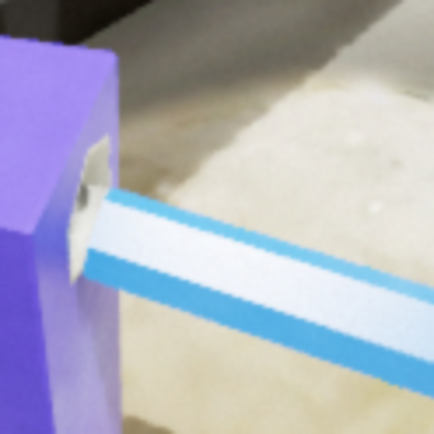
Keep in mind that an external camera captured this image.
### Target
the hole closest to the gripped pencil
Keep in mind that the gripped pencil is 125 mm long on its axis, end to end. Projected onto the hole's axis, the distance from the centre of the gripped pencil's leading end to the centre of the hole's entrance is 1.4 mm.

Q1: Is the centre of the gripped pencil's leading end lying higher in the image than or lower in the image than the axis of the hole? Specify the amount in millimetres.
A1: lower, 2 mm
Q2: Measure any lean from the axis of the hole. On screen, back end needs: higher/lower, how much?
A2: Higher, 6°
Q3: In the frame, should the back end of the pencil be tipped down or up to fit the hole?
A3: up
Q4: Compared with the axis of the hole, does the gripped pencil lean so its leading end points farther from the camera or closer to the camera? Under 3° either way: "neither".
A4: closer
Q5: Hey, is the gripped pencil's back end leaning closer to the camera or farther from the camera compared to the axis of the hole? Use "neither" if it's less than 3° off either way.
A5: farther
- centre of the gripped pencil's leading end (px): (97,231)
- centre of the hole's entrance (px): (90,207)
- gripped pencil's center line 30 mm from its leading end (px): (419,337)
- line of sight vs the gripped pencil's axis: 84°
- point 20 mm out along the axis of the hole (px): (299,250)
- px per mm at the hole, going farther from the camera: 2.2
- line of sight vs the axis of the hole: 77°
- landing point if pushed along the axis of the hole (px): (83,228)
